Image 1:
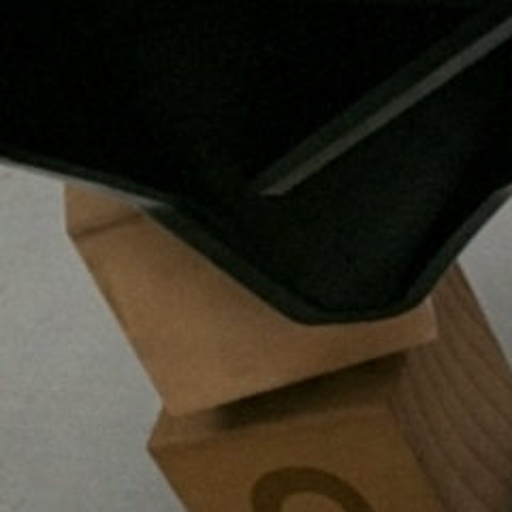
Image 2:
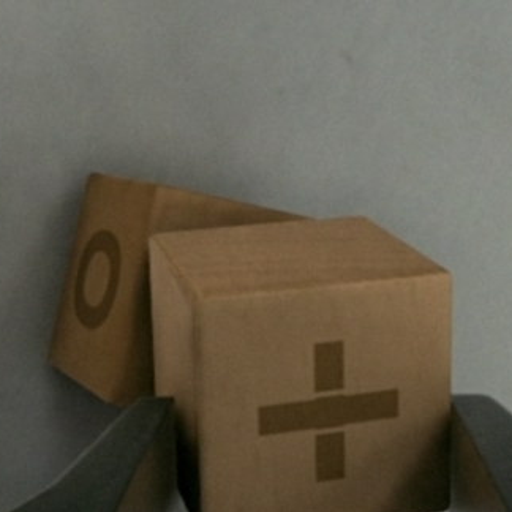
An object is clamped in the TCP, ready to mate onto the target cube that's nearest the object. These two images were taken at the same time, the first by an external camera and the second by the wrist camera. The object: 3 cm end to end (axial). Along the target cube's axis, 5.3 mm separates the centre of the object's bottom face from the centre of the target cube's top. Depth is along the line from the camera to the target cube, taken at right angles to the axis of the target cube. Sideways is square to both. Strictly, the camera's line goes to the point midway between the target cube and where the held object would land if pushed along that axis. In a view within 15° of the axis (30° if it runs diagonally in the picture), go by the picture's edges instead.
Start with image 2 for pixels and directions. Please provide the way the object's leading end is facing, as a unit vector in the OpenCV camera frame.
[-0.29, -0.19, 0.94]
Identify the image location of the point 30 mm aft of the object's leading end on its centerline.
(330, 411)
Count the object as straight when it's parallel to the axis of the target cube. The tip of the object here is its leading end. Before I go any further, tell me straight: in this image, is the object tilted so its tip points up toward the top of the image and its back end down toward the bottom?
Yes
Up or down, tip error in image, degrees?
Up 11.0°
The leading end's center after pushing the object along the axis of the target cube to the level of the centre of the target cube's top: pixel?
(245, 323)
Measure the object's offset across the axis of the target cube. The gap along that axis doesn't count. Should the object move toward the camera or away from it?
toward
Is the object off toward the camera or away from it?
away
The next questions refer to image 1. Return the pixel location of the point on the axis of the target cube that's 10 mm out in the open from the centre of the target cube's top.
(255, 266)
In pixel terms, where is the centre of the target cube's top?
(294, 333)
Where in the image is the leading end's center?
(289, 283)
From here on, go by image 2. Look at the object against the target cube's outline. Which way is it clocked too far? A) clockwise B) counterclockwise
B
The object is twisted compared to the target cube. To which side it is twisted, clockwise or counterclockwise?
Counterclockwise
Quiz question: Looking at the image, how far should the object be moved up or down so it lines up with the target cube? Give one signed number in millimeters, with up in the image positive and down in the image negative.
+0.9 mm
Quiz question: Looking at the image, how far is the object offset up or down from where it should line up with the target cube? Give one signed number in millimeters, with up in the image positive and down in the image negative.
-0.9 mm
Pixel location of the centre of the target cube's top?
(233, 311)
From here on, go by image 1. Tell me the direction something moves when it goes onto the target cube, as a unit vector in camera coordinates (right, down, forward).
[0.43, 0.73, 0.52]
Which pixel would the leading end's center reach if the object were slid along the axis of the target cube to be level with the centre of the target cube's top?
(309, 318)
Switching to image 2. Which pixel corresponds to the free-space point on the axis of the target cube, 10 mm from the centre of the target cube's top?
(265, 323)
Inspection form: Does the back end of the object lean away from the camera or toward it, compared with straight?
The back end leans 7.6° toward the camera.
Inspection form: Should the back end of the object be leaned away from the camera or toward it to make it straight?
The back end should be leaned 7.6° away from the camera.
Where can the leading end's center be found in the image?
(262, 329)
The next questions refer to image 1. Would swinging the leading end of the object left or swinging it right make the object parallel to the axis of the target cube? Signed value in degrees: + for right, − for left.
3.2
